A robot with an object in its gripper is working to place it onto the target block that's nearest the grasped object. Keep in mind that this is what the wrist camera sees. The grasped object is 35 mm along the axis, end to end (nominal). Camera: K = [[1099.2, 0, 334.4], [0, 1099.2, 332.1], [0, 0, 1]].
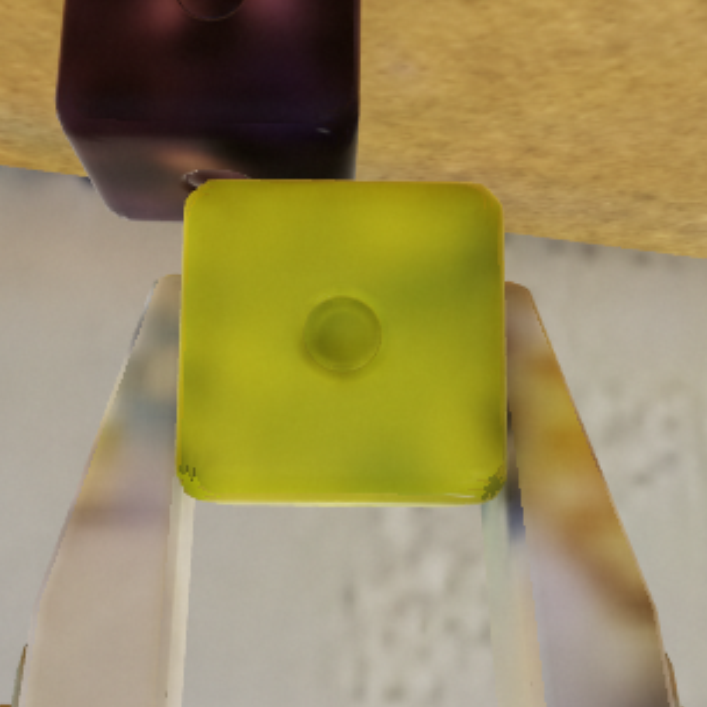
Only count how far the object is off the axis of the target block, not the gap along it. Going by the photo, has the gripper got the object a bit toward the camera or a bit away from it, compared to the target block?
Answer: A bit toward the camera, 4.6 mm.
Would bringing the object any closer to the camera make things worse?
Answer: Yes
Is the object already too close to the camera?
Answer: Yes
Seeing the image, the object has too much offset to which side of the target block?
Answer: The right
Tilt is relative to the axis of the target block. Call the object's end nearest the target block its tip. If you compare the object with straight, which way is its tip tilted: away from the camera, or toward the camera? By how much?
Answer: Toward the camera, 4 degrees
